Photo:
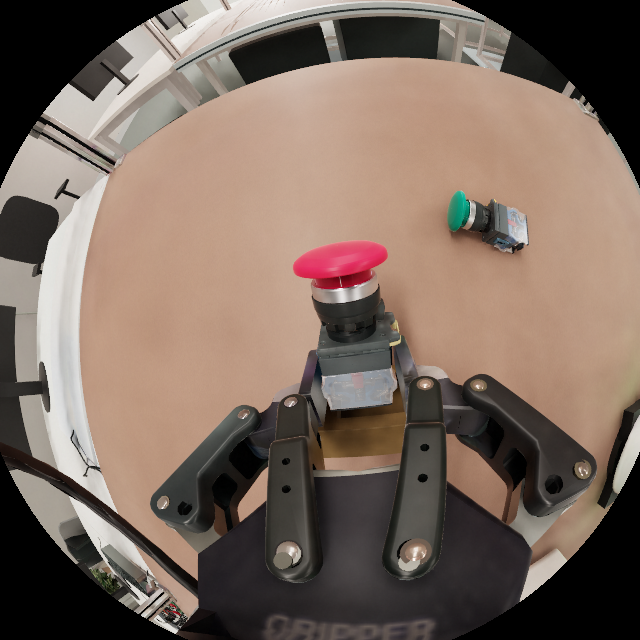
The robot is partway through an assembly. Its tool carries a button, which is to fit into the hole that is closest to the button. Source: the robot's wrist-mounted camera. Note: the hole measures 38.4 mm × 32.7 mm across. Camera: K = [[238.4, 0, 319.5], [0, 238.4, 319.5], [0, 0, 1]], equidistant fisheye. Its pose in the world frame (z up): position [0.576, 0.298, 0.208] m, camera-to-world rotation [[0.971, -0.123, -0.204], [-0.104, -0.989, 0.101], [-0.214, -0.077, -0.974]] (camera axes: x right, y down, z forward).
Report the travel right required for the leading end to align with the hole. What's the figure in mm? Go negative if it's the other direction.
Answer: +5
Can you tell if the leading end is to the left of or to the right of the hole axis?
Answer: Left
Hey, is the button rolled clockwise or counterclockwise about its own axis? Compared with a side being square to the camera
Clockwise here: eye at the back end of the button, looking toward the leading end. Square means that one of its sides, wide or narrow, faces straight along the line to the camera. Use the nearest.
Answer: Clockwise
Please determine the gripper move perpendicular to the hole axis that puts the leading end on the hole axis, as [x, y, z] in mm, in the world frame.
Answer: [5.3, 1.7, -2.6]
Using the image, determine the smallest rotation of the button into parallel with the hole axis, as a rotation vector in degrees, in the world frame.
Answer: [0, 0, 0]
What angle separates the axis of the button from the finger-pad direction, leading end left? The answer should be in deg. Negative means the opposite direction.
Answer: +3
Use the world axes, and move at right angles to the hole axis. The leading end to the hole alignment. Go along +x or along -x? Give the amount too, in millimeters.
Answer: 5 mm +x
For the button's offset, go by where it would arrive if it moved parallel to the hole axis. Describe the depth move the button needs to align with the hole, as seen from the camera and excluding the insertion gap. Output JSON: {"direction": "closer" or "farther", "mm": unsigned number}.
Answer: {"direction": "farther", "mm": 3}
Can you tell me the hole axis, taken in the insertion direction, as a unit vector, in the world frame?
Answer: [0.00, -0.83, -0.55]
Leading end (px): (360, 391)
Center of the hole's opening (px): (370, 394)
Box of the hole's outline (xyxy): [336, 372, 407, 418]
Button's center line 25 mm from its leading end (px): (355, 356)
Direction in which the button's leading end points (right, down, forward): [0.20, 0.87, 0.45]
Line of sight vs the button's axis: 44 deg
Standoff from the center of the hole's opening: 7 mm
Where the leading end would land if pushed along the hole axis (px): (361, 398)
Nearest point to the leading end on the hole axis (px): (369, 386)
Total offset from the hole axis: 6 mm
